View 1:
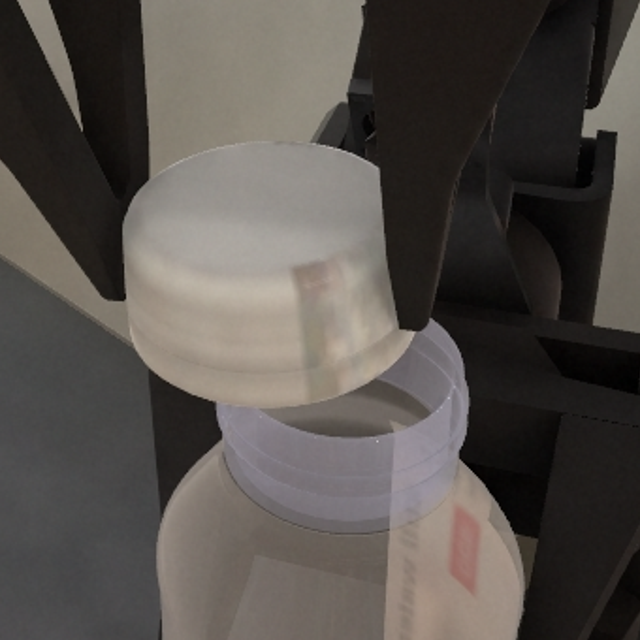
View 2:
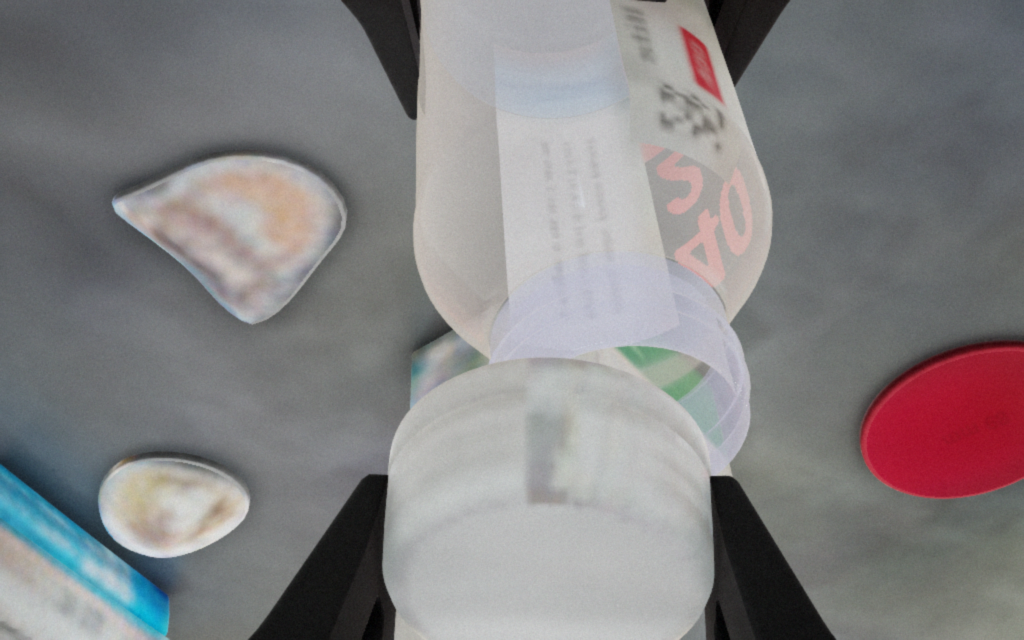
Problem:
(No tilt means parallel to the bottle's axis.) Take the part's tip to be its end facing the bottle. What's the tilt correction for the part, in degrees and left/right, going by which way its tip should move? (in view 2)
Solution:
5° left
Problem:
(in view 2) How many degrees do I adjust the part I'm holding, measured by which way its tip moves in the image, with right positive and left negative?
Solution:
-5°
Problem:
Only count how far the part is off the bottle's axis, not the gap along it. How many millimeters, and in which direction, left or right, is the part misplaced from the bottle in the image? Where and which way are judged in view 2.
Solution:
10.2 mm, left
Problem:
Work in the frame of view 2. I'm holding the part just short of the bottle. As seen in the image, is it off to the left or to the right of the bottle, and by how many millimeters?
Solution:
To the left, 10.2 mm
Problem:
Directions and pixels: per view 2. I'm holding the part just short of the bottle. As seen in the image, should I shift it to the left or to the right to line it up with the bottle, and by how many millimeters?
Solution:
To the right, 10.2 mm
